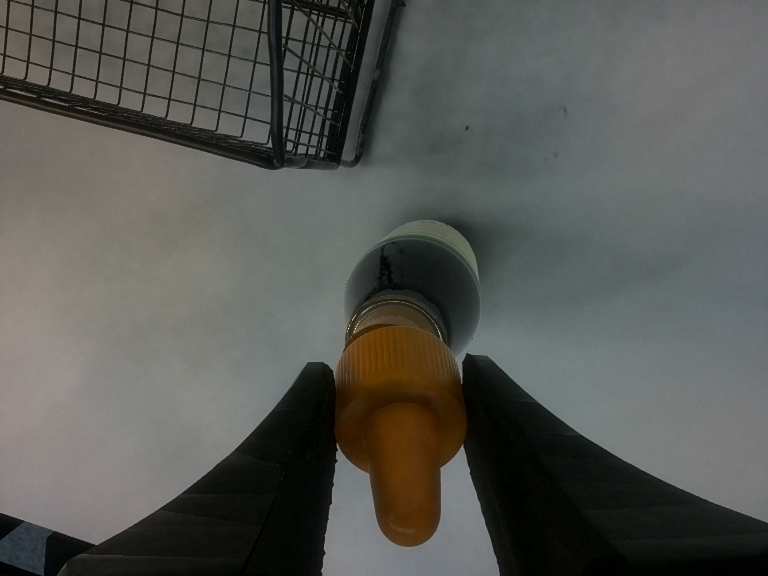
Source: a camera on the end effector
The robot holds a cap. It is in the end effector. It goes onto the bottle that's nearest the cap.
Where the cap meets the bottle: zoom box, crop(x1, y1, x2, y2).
crop(200, 180, 590, 570)
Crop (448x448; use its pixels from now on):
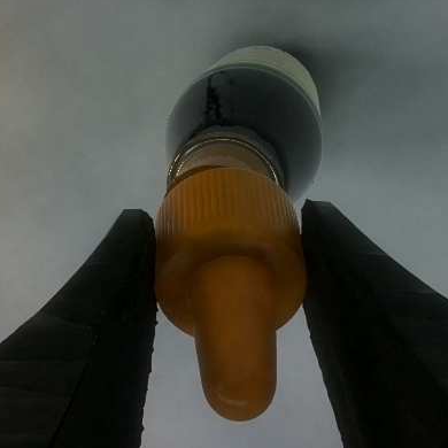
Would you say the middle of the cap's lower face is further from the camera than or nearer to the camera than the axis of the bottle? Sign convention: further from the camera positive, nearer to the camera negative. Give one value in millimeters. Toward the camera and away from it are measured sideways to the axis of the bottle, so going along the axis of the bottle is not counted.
-2
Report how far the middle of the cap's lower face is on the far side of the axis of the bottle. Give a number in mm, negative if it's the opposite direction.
-2
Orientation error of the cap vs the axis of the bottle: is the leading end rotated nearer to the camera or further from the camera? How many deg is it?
9° nearer
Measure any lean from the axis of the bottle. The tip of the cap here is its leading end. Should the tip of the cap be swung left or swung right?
It should be swung right.
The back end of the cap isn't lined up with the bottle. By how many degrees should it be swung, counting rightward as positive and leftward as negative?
-14°
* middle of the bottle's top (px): (213, 216)
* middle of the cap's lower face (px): (226, 227)
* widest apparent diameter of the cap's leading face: 142 px
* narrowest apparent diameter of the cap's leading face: 116 px
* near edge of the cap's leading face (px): (251, 168)
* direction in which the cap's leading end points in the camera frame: [-0.03, -0.43, 0.90]
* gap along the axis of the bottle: 8 mm
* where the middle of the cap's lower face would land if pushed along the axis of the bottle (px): (230, 214)
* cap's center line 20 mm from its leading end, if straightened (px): (212, 268)
